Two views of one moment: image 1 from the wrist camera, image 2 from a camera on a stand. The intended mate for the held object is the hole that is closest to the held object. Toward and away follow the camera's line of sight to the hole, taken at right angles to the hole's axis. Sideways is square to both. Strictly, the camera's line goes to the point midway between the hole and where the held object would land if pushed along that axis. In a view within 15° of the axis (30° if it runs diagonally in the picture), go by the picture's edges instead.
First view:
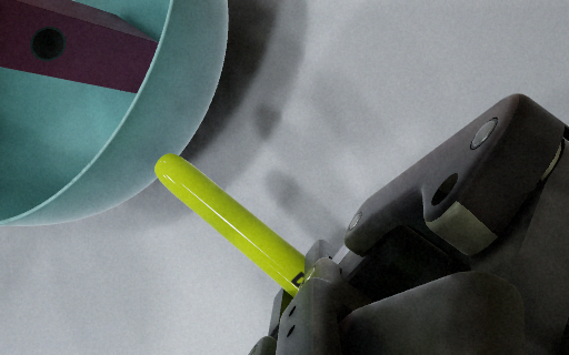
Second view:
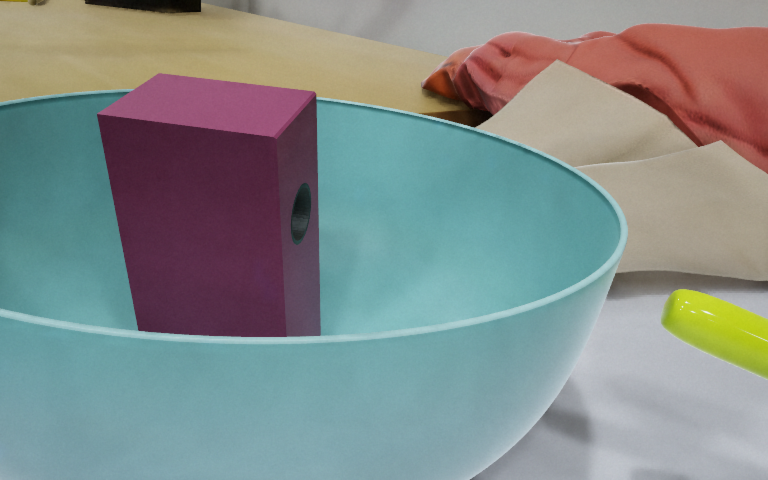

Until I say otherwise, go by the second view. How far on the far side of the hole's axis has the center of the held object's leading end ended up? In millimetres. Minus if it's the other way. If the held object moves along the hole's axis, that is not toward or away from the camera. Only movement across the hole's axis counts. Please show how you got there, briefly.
The second view: leading end at [667, 306], hole at [301, 213]
The first view: leading end at [162, 162], hole at [48, 44]
Let g be the gap along the axis, d the offset away from the second view's camera, and s the offset downward in the second view
s ≈ 8.1 mm
In the second view it looks 79.4 mm out along the axis: 0.96 g + 0.29 d - 0.01 s = 79.4
In the first view it looks 6.5 mm across the axis (down is positive): -0.99 d + 0.15 s = 6.5
Solving: g = 84.4 mm, d = -5.3 mm
Answer: -5.3

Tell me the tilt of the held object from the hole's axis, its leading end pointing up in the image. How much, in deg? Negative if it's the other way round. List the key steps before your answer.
Leading end at [667, 306]
10 mm back along its center line: [712, 325]
If it were straight, that would be at [717, 314]
The difference has a component of 12.3 px down in the image
At about 4.75 px/mm, that's 12.3 / 4.75 = 2.6 mm
Its back end leans asin(2.6 / 10) = 15° that way, so its leading end points up in the image
Answer: 15

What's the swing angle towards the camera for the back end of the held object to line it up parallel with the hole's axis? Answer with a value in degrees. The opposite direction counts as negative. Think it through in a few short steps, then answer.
Leading end at [667, 306]
10 mm back along its center line: [712, 325]
If it were straight, that would be at [717, 314]
The difference has a component of 0.6 px farther from the camera
At about 1.38 px/mm, that's 0.6 / 1.38 = 0.4 mm
Its back end leans asin(0.4 / 10) = 2° that way, so its leading end points closer to the camera
Answer: 2
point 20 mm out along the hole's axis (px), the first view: [71, 62]
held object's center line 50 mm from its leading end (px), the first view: [272, 252]
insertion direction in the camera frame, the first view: [-0.68, -0.50, 0.54]
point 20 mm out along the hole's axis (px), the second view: [382, 225]
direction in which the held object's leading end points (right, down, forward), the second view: [-0.91, -0.40, 0.13]
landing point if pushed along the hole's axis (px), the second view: [289, 246]
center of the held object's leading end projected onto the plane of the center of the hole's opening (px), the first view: [50, 65]
